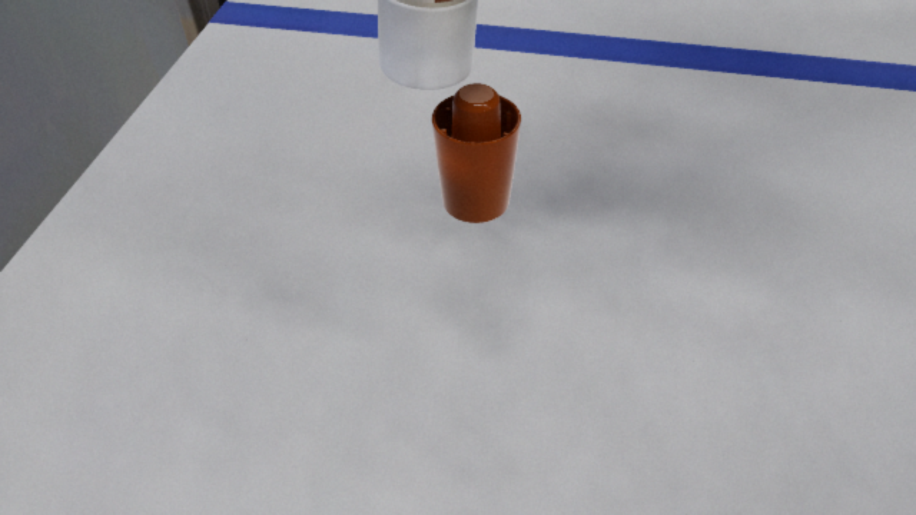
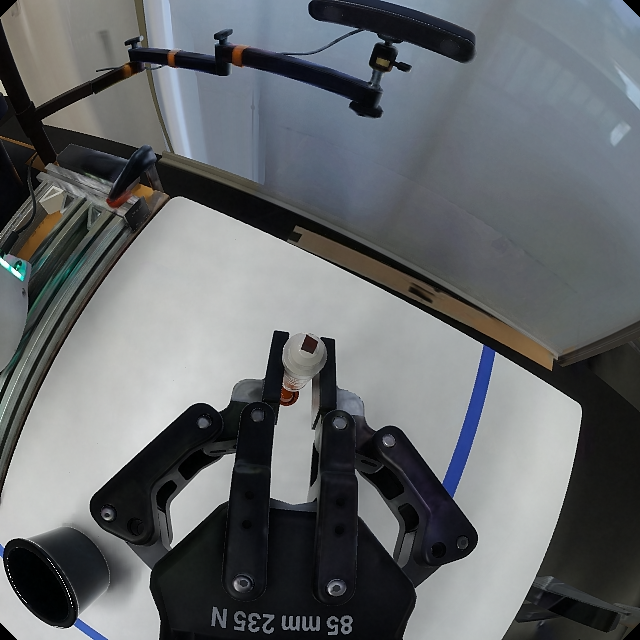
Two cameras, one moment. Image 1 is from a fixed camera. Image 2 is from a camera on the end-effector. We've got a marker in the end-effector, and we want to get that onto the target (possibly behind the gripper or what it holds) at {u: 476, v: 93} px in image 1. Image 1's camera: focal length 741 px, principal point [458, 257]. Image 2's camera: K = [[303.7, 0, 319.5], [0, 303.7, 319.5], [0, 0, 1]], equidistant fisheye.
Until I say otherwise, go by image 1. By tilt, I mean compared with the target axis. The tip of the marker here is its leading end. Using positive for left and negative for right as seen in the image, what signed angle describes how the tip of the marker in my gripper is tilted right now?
4.0°
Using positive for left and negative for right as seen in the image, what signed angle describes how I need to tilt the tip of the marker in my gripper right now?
-4.0°
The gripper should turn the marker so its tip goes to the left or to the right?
So the tip goes to the right.
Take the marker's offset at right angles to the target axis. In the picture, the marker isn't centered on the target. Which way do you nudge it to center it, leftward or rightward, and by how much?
Rightward, 9.6 mm
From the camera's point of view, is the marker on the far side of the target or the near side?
The far side
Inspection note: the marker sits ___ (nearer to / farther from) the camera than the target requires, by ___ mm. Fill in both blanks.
Farther from, 1.9 mm
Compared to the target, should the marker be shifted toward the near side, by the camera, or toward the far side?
Toward the near side, 1.9 mm.
